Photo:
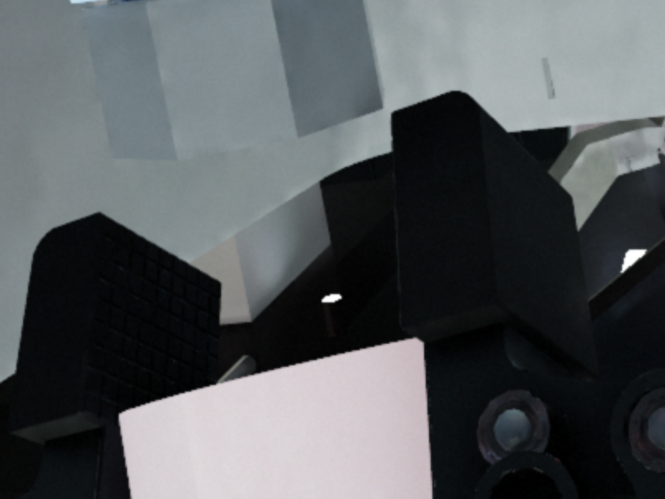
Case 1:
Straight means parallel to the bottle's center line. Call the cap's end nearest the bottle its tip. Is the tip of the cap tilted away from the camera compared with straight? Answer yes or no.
yes

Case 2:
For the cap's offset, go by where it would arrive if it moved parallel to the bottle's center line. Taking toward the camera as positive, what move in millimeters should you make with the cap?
-8.1 mm
